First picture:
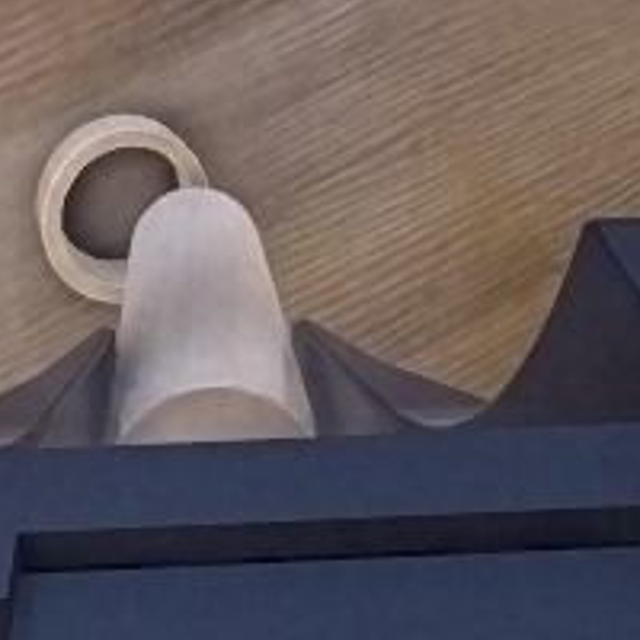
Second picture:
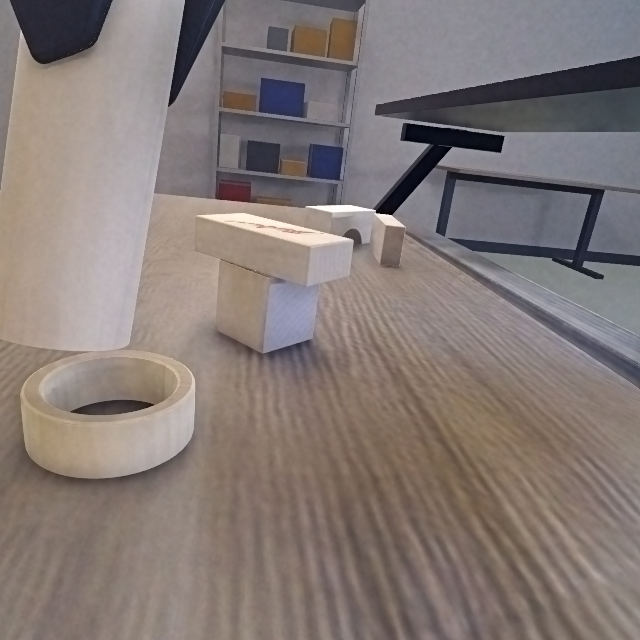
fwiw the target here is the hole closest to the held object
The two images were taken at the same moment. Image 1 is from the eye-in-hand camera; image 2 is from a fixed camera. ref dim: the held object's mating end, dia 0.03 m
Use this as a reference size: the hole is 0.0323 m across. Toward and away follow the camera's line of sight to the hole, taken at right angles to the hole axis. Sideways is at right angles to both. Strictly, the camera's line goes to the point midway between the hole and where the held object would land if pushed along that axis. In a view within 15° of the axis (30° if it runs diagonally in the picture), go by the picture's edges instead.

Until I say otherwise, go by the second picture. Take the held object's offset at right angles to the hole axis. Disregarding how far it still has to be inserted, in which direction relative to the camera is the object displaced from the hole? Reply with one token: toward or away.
toward
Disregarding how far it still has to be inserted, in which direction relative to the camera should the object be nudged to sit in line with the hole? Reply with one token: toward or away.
away
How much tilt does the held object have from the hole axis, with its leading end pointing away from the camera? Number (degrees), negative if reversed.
-10
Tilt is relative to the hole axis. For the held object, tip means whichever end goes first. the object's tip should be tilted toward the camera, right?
no
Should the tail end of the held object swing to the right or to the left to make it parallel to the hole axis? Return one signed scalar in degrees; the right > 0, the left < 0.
-10
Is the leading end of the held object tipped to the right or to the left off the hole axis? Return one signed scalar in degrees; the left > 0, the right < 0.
10
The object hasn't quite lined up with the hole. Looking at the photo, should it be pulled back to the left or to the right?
It should be pulled back to the right.
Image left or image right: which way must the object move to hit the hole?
Image right
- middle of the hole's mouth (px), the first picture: (128, 215)
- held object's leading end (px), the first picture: (195, 254)
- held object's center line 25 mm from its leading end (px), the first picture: (198, 298)
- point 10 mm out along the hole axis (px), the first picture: (136, 229)
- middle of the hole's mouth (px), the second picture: (113, 380)
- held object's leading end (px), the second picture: (60, 334)
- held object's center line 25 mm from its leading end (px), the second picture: (76, 226)
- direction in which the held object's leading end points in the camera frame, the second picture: [-0.20, 0.97, 0.11]
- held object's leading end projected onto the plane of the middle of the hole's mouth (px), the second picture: (64, 397)
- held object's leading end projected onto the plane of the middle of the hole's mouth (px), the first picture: (178, 229)
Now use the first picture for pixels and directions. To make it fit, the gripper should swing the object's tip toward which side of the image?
Left
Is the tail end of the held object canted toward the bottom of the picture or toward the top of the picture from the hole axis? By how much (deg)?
2 deg up
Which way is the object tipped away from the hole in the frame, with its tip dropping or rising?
dropping
